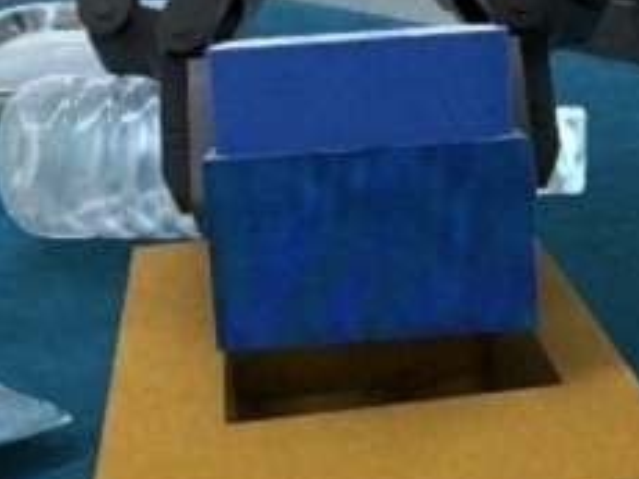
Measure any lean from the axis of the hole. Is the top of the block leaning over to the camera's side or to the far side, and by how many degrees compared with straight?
To the far side, 11 degrees.

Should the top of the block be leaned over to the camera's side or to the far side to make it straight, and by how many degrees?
To the camera's side, 11 degrees.
